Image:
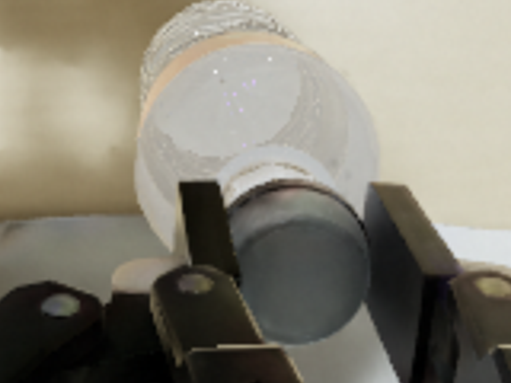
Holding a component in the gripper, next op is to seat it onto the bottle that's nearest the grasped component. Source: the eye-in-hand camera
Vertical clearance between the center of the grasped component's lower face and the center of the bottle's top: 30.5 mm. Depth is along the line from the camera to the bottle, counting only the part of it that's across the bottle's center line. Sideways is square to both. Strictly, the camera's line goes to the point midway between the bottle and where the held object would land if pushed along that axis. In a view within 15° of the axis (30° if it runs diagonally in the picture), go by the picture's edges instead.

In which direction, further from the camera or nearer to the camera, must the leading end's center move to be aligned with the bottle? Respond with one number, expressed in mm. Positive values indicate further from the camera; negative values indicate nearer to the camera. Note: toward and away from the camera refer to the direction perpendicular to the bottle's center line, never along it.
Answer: +5
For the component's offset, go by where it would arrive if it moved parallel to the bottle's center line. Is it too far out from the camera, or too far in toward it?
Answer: Too far in toward the camera, 5 mm.
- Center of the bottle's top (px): (277, 226)
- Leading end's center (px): (287, 254)
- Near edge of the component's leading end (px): (259, 184)
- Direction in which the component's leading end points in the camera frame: [-0.02, -0.32, 0.95]
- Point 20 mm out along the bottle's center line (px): (290, 258)
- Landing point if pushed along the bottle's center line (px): (268, 205)
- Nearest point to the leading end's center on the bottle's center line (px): (298, 277)
